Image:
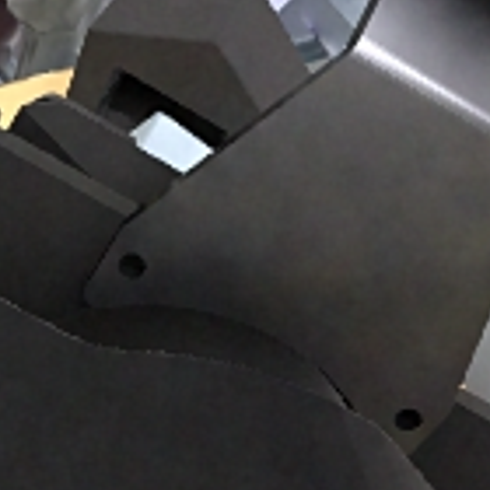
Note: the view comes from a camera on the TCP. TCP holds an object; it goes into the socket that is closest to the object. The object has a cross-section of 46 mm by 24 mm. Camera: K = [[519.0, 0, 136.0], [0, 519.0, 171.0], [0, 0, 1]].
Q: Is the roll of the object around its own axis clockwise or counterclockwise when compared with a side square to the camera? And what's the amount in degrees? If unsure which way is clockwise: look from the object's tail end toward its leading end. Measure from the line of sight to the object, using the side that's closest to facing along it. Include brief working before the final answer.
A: Across its leading end, its midline runs from x=146, y=119 to x=239, y=188
Square to the camera, that would run from x=139, y=129 to x=250, y=181
So it's rolled about 21° clockwise
=> 21° clockwise

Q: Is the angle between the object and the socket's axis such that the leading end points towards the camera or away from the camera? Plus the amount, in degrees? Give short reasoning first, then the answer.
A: Leading end at x=194, y=155
10 mm back along its center line: x=184, y=176
If it were straight, that would be at x=185, y=174
The difference has a component of 3.0 px away from the camera
At about 1.75 px/mm, that's 3.0 / 1.75 = 1.7 mm
Its tail end leans asin(1.7 / 10) = 10° that way, so its leading end points towards the camera
=> 10° towards

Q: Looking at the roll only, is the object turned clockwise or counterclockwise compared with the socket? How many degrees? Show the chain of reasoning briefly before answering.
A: Across its leading end, its midline runs from x=146, y=119 to x=239, y=188
Matched to the socket, that would run from x=141, y=125 to x=246, y=184
So it's rolled about 13° clockwise
=> 13° clockwise

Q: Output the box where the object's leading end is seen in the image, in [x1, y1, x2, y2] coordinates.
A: [132, 108, 259, 195]

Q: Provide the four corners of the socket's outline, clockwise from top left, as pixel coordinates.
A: x=114, y=64, x=241, y=140, x=205, y=181, x=93, y=115

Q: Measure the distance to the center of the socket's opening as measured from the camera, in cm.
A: 19.5 cm

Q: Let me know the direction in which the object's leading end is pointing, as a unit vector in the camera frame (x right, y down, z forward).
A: [0.42, -0.79, 0.45]

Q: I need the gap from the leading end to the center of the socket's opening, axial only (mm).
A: 4.6

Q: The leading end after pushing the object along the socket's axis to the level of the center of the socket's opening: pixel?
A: x=198, y=146
